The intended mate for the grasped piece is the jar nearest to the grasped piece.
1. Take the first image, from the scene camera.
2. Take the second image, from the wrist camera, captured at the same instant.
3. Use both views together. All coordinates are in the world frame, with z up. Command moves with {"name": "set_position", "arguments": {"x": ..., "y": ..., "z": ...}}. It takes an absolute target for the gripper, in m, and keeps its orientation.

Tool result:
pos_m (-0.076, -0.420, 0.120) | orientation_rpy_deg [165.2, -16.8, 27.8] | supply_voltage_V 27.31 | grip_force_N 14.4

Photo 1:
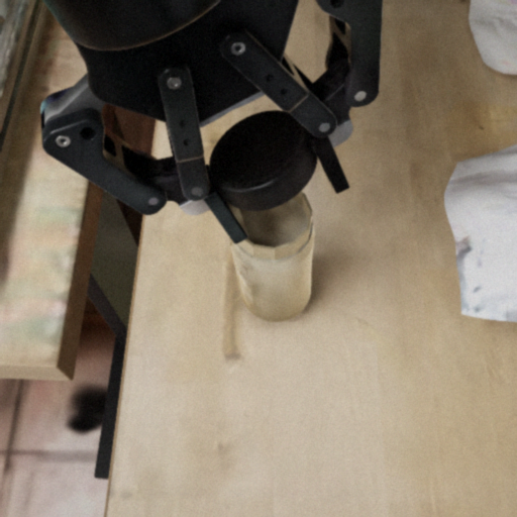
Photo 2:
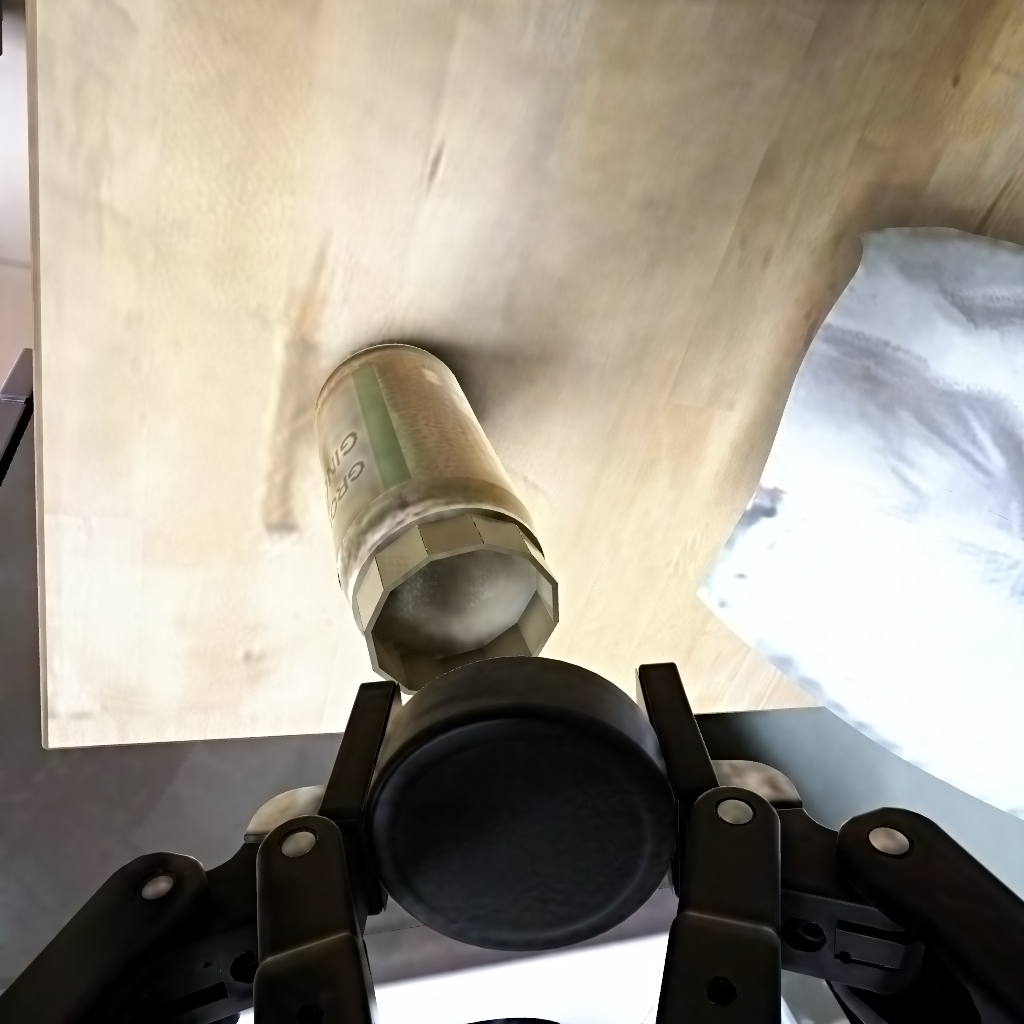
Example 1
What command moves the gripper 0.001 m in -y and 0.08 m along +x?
{"name": "set_position", "arguments": {"x": 0.004, "y": -0.421, "z": 0.120}}

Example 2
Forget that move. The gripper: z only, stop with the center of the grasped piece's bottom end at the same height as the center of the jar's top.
{"name": "set_position", "arguments": {"x": -0.076, "y": -0.420, "z": 0.081}}

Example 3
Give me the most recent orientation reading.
[165.2, -16.8, 27.8]
